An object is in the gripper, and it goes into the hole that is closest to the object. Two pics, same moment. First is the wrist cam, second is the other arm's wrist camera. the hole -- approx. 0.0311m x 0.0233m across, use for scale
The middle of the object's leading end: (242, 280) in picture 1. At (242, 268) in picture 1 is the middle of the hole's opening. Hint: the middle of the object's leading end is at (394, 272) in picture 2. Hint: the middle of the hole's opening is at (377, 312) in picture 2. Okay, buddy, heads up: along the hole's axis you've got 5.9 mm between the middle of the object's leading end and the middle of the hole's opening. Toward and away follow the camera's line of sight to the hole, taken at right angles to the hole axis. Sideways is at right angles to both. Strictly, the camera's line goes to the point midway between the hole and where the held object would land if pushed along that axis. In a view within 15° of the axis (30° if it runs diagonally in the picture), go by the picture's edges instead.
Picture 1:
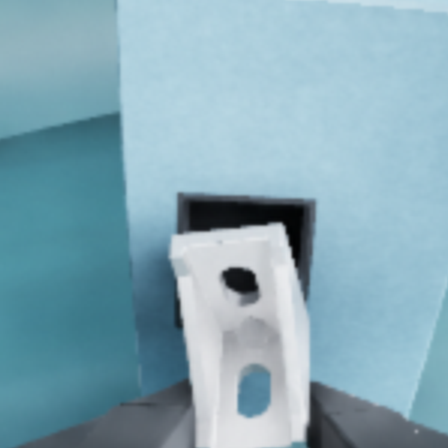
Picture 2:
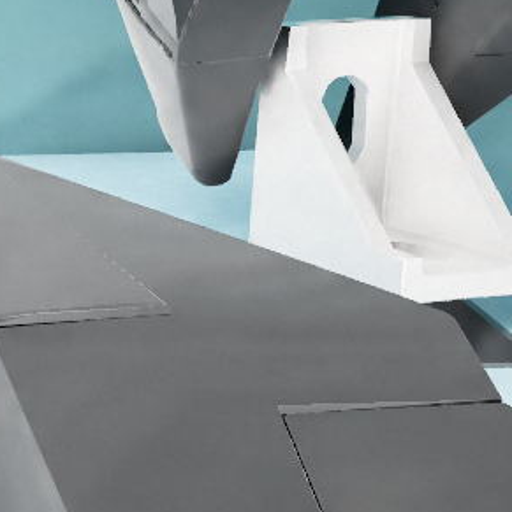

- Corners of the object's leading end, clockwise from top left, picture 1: (167, 235), (286, 221), (309, 321), (206, 331)
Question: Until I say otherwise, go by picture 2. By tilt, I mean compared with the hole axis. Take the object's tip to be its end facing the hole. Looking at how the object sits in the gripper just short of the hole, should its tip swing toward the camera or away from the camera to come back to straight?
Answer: Its tip should swing 7° away from the camera.
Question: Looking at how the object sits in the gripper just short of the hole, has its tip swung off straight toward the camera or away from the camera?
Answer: Its tip has swung 7° toward the camera.
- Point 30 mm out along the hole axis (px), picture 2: (416, 59)
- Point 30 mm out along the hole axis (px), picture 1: (237, 397)
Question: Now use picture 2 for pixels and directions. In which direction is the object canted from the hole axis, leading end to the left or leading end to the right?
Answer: Right
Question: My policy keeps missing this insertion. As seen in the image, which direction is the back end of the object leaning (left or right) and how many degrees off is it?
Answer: Left, 4 degrees
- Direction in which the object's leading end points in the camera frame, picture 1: [-0.02, -0.83, 0.56]
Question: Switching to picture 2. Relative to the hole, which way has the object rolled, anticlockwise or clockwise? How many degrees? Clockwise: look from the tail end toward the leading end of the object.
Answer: 13° anticlockwise
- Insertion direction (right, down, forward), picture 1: [-0.02, -0.75, 0.67]
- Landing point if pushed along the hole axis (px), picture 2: (386, 320)
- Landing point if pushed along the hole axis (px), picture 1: (243, 258)
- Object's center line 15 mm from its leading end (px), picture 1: (240, 351)
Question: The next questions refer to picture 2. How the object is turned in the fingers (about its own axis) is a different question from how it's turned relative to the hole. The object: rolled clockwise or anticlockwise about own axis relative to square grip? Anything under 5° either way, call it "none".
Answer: Anticlockwise
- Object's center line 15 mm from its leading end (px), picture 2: (404, 141)
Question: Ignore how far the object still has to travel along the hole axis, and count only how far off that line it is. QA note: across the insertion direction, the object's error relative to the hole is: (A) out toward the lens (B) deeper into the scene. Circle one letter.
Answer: A
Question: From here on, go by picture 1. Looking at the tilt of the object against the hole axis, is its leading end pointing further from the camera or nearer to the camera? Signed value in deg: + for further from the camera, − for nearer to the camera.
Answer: -8
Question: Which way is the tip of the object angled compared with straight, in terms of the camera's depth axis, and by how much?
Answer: Toward the camera, 8°
